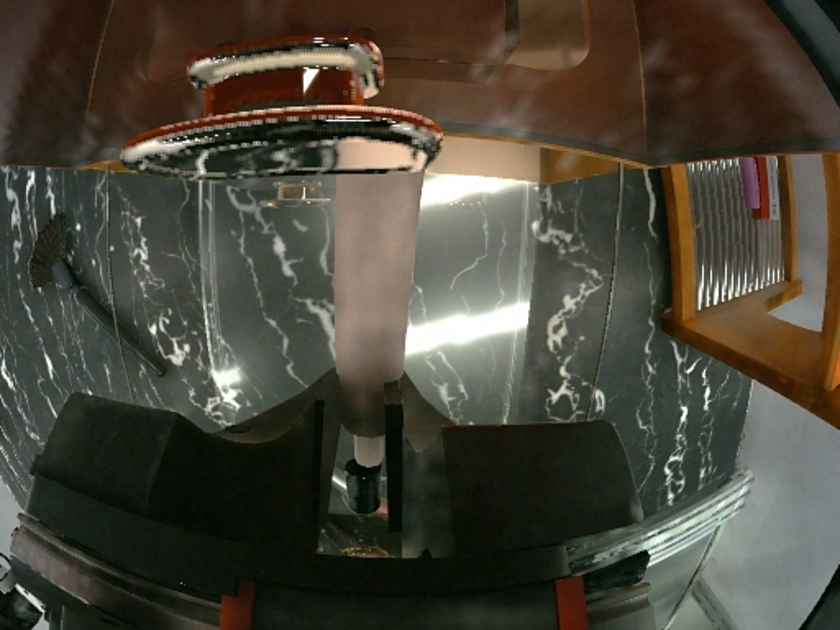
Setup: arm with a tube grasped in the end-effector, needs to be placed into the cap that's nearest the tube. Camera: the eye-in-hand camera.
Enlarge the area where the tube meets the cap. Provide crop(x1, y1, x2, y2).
crop(250, 360, 420, 530)
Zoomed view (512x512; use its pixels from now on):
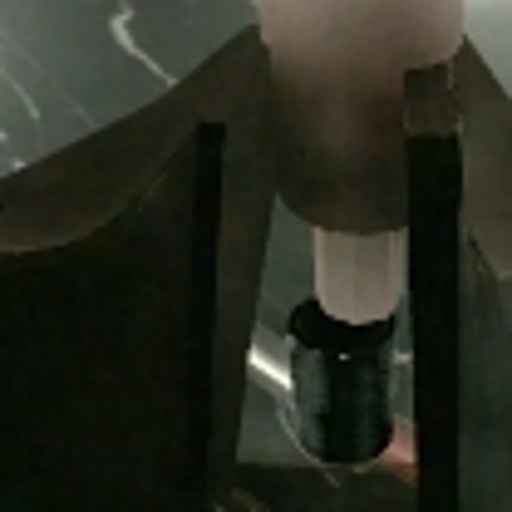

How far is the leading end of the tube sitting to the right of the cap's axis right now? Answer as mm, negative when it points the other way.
2.6

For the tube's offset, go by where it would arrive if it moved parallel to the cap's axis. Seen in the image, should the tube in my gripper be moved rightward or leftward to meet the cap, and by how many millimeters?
Leftward, 2.6 mm

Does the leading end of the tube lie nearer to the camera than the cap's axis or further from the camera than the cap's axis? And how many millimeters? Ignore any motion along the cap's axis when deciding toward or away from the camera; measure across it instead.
nearer, 3.2 mm

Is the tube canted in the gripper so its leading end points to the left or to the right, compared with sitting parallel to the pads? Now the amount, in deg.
left, 1°

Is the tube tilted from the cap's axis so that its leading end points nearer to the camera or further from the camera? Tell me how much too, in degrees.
further, 10°
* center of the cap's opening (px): (342, 322)
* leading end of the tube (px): (358, 293)
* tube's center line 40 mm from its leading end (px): (359, 83)
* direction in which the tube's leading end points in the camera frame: [-0.08, 0.91, 0.40]
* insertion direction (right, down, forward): [-0.06, 0.97, 0.23]
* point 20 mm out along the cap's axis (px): (341, 217)
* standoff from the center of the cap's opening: 8.0 mm
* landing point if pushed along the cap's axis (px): (358, 334)
